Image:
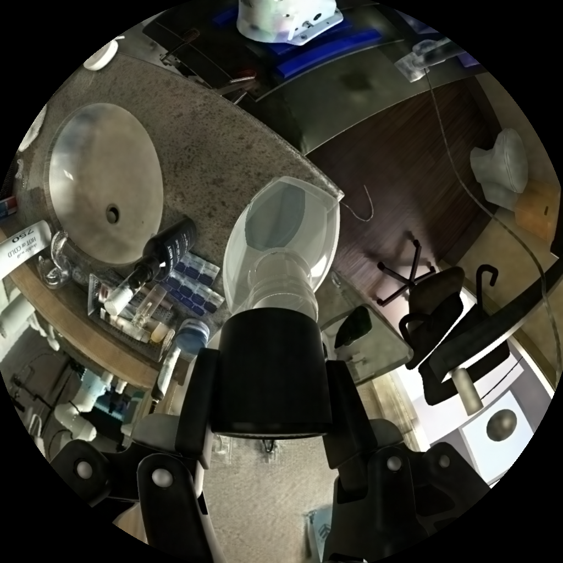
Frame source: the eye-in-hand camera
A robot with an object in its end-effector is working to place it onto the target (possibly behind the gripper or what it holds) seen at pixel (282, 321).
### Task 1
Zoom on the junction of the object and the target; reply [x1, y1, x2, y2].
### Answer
[110, 210, 400, 500]
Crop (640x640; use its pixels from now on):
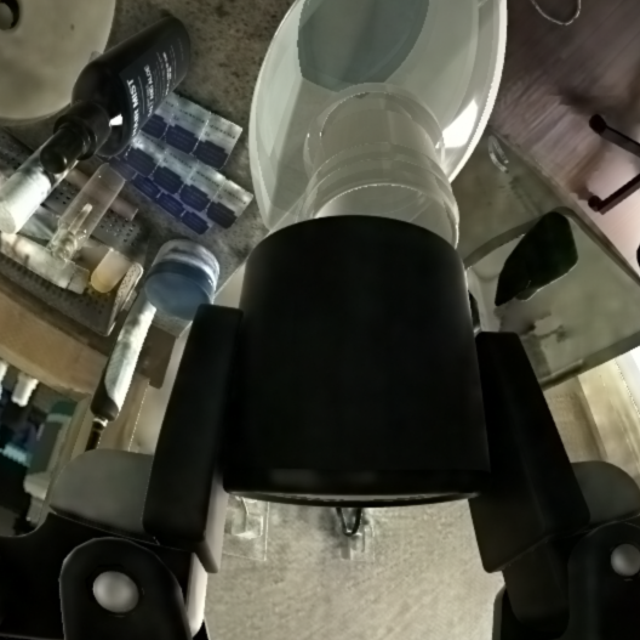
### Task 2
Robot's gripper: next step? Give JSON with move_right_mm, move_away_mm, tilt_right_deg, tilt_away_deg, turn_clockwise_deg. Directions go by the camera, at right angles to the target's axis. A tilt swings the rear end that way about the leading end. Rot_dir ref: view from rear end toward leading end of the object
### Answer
{"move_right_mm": 5.8, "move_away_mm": 3.2, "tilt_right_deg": 2, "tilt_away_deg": -12, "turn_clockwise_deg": 0}
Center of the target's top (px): (381, 245)
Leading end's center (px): (354, 281)
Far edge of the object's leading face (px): (360, 328)
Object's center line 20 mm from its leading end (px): (353, 381)
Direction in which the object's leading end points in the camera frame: [-0.02, -0.68, 0.73]
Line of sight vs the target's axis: 42°
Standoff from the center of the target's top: 13.5 mm
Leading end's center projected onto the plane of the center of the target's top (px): (353, 235)
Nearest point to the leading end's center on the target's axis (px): (385, 291)
